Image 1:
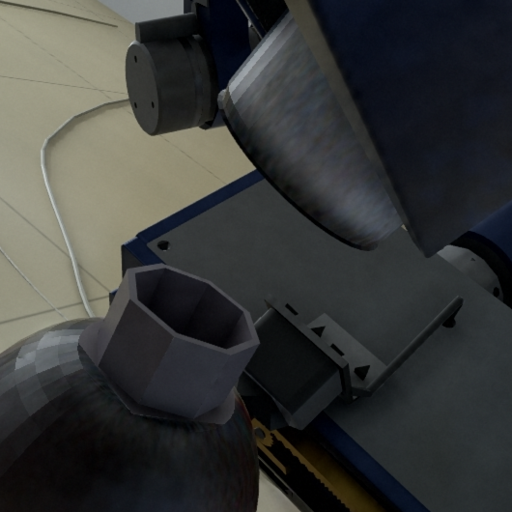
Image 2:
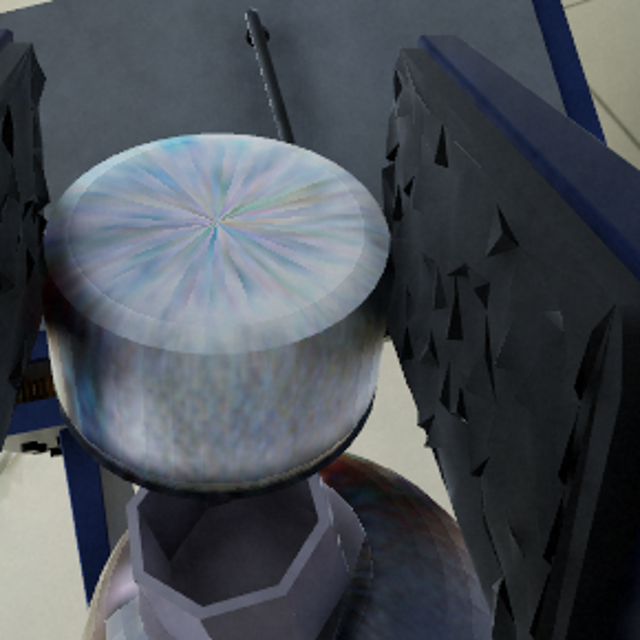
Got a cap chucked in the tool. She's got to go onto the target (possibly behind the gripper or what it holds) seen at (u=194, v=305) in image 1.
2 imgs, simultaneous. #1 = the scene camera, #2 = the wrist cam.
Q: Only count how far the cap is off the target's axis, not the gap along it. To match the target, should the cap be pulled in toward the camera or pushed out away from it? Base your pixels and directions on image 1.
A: Pushed out
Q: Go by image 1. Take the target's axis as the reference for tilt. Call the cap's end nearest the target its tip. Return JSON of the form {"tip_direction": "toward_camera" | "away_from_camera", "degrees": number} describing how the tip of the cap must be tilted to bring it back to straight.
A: {"tip_direction": "toward_camera", "degrees": 4}
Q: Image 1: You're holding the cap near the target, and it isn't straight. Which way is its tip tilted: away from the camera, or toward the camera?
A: away
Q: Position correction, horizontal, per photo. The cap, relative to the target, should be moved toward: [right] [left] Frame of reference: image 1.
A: Left
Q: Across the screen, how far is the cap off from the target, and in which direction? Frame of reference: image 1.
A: 4.4 mm to the right
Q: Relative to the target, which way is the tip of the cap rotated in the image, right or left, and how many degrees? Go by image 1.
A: Left, 14 degrees
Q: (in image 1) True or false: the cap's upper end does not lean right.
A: false
